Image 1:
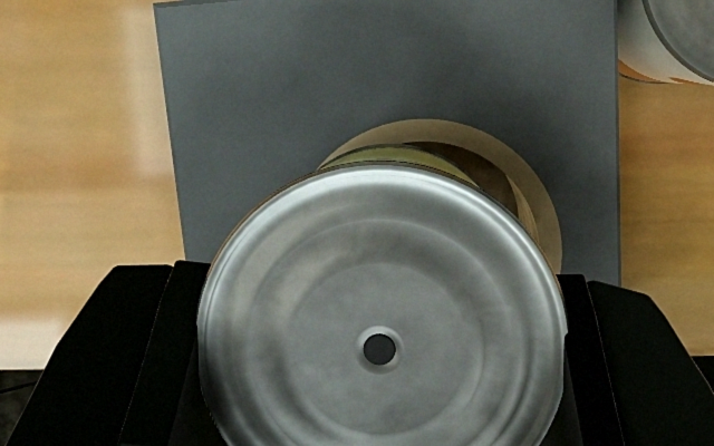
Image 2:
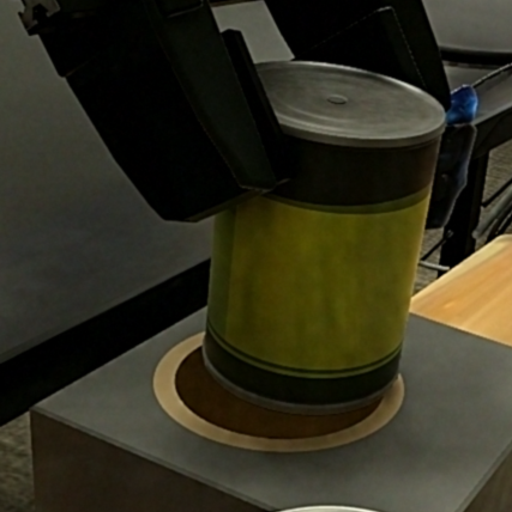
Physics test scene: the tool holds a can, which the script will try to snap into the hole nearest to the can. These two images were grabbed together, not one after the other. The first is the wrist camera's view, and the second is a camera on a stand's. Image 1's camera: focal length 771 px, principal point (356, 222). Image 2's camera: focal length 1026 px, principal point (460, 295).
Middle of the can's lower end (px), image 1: (390, 256)
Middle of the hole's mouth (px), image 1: (422, 256)
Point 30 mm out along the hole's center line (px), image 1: (424, 302)
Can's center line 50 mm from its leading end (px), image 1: (382, 326)
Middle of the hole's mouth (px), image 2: (281, 379)
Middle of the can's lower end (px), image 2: (302, 357)
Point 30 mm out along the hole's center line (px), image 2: (289, 255)
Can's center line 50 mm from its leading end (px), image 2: (330, 148)
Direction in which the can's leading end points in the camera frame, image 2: [-0.18, 0.86, 0.47]
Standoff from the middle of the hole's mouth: 3 mm
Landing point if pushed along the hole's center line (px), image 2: (301, 369)
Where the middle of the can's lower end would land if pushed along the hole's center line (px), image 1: (390, 252)
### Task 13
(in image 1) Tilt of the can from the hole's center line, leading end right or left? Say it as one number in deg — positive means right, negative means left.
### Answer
-1
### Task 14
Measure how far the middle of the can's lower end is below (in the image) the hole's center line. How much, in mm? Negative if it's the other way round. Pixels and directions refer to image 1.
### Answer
-1
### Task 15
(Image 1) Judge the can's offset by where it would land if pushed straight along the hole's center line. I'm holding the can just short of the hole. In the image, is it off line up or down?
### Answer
up
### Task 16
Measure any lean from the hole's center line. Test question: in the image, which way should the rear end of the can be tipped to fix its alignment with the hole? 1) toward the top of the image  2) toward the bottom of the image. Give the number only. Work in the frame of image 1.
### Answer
2
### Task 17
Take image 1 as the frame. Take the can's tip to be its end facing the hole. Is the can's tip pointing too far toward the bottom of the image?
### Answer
Yes
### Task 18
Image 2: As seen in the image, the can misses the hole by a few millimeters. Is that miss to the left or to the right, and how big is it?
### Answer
To the right, 4 mm
